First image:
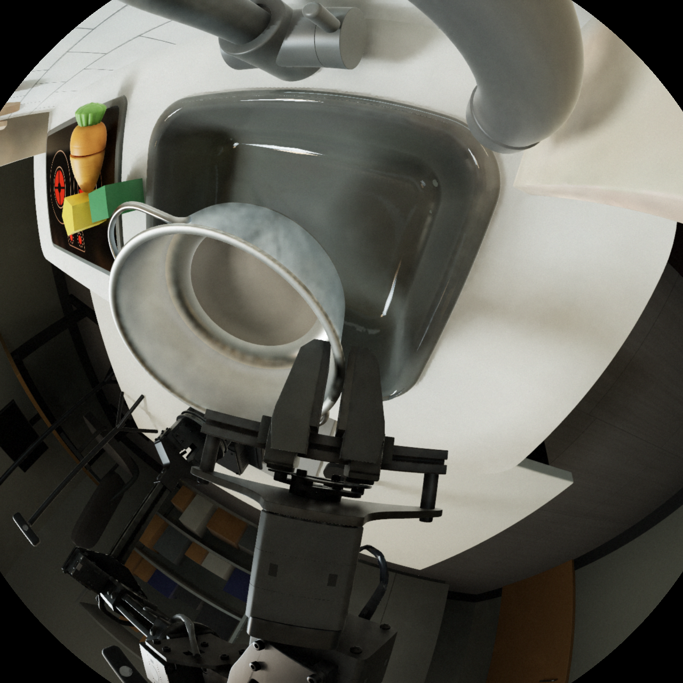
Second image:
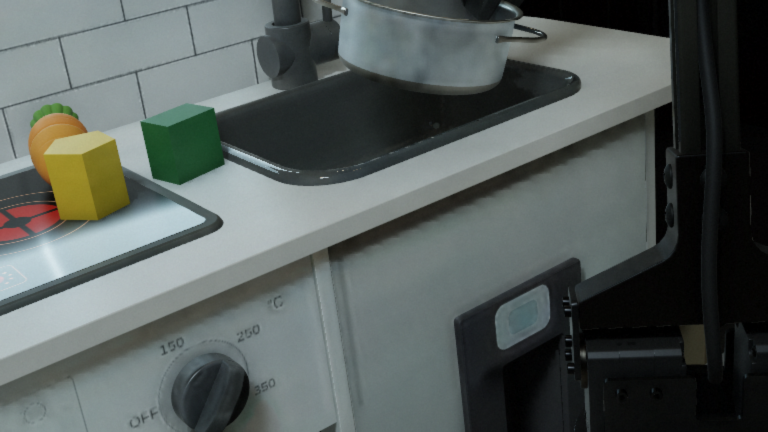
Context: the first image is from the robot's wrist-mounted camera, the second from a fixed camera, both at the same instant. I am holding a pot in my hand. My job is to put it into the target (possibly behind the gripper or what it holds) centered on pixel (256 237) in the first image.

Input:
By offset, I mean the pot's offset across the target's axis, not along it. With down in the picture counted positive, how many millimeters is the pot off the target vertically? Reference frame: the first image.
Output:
28 mm

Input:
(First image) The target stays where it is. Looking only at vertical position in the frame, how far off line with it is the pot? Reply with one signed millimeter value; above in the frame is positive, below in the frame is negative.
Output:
-28 mm

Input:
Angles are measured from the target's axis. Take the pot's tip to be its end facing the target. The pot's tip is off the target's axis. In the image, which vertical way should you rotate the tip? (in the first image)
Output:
Down

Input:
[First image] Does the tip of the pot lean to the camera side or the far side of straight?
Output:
It leans to the far side, by 6°.
